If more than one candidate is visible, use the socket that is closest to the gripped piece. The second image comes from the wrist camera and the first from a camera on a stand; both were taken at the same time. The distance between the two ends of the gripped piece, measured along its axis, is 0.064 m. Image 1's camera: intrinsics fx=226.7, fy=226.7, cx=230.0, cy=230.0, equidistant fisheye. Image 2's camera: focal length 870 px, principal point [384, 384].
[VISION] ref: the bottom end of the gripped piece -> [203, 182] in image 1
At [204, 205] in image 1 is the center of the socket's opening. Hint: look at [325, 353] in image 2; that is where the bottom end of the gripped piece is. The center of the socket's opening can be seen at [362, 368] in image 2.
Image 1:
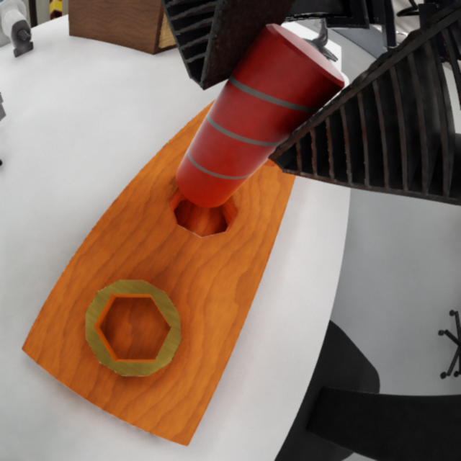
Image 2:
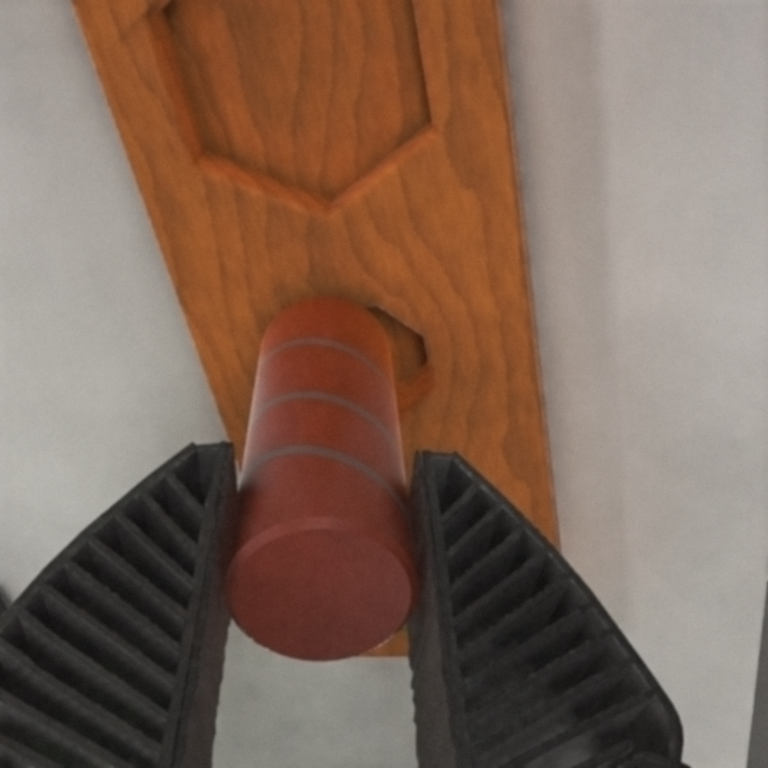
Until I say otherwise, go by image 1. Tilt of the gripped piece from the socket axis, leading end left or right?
left

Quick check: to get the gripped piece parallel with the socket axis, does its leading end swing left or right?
right

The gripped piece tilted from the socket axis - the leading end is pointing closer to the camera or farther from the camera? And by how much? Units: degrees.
0°

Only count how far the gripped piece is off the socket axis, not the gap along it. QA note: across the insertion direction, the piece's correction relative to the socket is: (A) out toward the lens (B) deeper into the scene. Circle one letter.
A

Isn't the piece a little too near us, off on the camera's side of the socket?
No

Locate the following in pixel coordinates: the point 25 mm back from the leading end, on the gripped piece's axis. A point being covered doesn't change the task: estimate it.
[232, 143]

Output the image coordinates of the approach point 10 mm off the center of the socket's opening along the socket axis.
[209, 191]

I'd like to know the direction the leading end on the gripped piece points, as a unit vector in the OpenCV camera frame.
[-0.47, 0.36, 0.81]

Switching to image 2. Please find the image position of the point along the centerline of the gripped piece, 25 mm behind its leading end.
[324, 425]

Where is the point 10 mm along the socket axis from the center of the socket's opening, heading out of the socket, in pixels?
[354, 398]

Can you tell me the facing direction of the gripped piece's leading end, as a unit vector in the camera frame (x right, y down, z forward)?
[-0.05, -0.50, 0.86]

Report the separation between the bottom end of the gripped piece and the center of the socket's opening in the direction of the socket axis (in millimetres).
4

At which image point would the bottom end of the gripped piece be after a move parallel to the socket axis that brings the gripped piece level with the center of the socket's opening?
[330, 340]

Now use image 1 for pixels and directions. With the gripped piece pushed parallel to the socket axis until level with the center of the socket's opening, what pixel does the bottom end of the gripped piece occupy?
[201, 188]

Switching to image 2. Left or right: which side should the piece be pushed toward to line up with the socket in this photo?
right

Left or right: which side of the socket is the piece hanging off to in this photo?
left
